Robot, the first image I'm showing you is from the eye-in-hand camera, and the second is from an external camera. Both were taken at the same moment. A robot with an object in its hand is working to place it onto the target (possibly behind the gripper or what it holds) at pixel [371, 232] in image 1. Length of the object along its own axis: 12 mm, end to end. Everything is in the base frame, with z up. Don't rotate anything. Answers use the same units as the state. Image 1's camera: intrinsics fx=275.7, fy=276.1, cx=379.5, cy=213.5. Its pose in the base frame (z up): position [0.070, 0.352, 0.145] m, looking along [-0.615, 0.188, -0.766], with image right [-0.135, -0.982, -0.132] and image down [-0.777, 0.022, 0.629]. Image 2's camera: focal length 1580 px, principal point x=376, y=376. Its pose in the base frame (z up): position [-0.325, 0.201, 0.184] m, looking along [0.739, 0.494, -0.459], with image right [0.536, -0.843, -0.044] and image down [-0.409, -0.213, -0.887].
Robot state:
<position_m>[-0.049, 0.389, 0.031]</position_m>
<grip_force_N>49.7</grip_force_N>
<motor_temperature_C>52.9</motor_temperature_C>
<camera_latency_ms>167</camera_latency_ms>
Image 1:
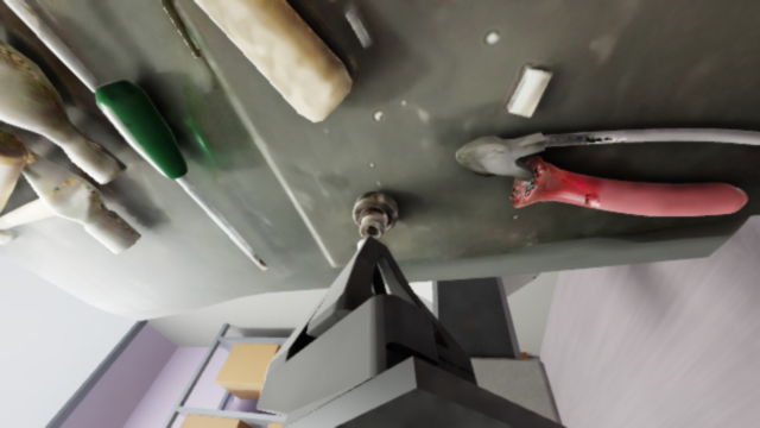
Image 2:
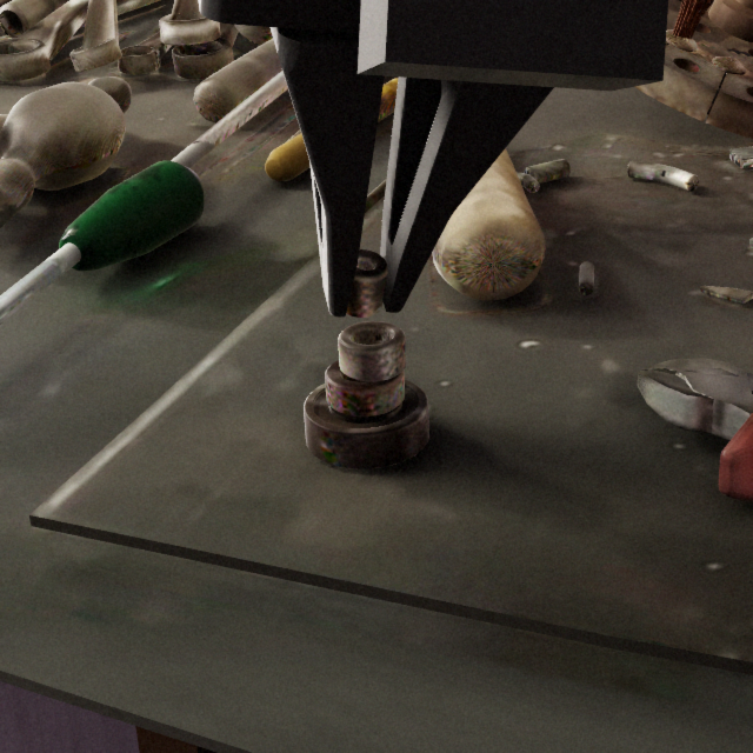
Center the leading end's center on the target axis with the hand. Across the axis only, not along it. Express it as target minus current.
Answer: [0.002, -0.002, 0.000]
